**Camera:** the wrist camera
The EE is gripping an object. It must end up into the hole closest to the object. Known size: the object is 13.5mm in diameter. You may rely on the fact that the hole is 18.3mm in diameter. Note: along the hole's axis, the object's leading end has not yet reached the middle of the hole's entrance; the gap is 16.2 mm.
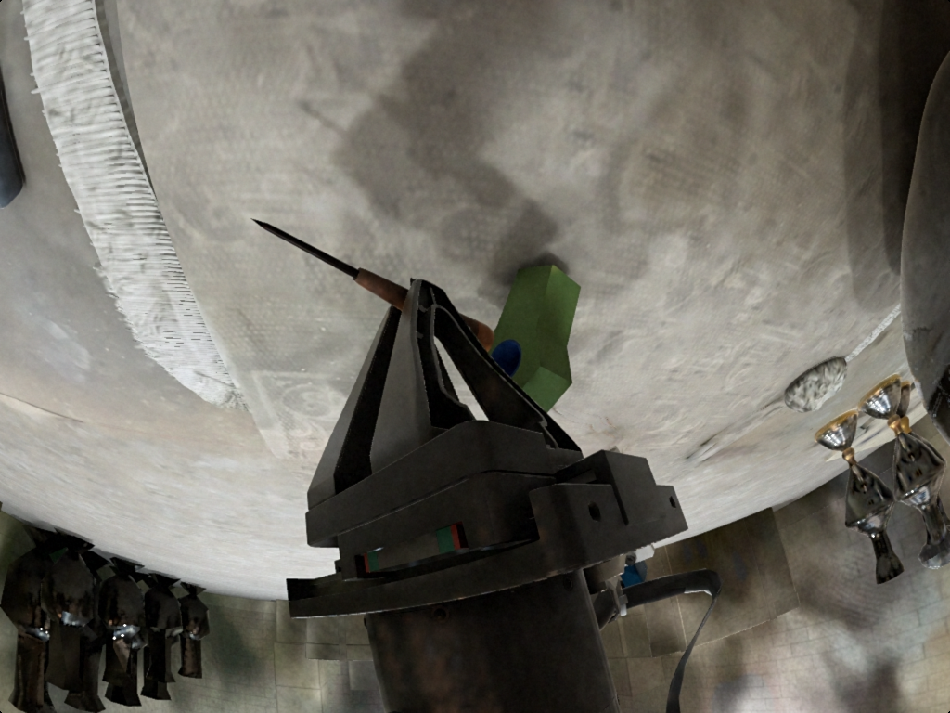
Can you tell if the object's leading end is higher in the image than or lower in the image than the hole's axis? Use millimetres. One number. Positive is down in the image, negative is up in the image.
-3.3
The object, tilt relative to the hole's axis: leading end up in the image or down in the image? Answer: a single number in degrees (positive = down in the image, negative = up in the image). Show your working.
Leading end at (485,343)
50 mm back along its center line: (385,289)
If it were straight, that would be at (381,291)
The difference has a component of 3.1 px up in the image
At about 2.91 px/mm, that's 3.1 / 2.91 = 1.1 mm
Its rear end leans asin(1.1 / 50) = 1° that way, so its leading end points down in the image
Answer: +1
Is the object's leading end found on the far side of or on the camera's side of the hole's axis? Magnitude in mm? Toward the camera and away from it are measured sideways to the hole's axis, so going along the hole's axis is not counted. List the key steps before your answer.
Leading end at (485,343), hole at (503,361)
Gap along the axis ≈ 16.2 mm
Pushed straight in, it lands at (512,357)
Its miss has a component of 5.6 px towards the camera
Scale that way ≈ 1.47 px/mm
Offset = 5.6 / 1.47 = 3.8 mm
Answer: 3.8 mm to the camera's side
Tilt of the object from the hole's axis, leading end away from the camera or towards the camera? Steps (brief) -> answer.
Leading end at (485,343)
50 mm back along its center line: (385,289)
If it were straight, that would be at (381,291)
The difference has a component of 2.7 px towards the camera
At about 0.99 px/mm, that's 2.7 / 0.99 = 2.7 mm
Its rear end leans asin(2.7 / 50) = 3° that way, so its leading end points away from the camera
Answer: away
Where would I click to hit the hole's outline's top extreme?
(513,342)
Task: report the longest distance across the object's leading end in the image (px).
29
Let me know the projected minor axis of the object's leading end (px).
18
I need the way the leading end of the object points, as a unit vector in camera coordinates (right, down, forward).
[0.69, 0.35, 0.63]
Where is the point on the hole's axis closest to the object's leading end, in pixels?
(477,348)
